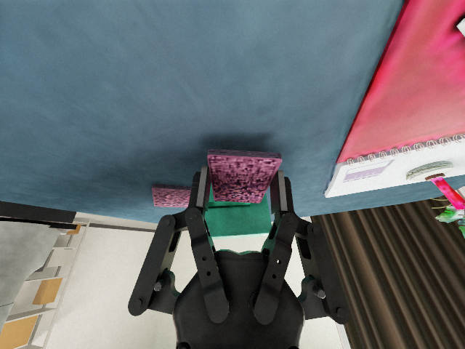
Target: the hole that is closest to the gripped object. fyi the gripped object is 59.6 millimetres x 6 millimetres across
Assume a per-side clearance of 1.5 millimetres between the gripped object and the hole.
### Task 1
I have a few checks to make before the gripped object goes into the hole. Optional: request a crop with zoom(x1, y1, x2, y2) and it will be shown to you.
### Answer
zoom(170, 120, 290, 240)
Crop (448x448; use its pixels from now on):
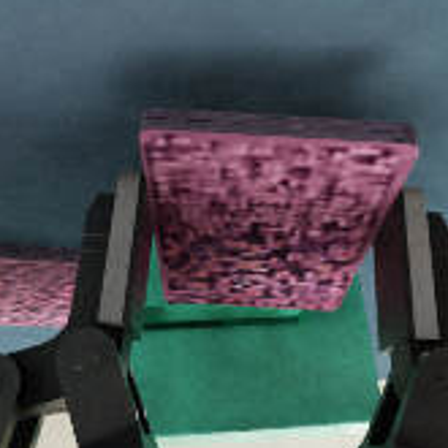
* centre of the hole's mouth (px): (225, 314)
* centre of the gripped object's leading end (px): (250, 298)
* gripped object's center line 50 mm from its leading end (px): (263, 224)
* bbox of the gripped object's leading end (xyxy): [165, 286, 335, 311]
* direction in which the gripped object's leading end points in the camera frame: [-0.04, 0.55, 0.84]
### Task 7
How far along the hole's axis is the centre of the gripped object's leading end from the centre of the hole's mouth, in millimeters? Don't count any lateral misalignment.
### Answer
Unclear at this size: about 0 to 20 mm. A closer look would settle it.
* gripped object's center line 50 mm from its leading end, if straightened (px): (272, 239)
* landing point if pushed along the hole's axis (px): (246, 309)
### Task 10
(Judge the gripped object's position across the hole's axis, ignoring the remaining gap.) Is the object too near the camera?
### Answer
No
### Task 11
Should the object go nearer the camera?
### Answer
Yes
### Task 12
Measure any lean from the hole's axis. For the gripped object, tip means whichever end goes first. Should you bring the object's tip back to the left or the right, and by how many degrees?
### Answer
The left, 3.8°
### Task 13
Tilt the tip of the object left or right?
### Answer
Left
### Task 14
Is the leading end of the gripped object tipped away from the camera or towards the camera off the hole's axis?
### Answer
towards
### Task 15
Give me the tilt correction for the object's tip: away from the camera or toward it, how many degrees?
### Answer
Away from the camera, 4.3°
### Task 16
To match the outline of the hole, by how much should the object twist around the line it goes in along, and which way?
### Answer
Anticlockwise, 6.7°.
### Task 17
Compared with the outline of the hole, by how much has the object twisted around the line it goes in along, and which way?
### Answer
Clockwise, 6.7°.
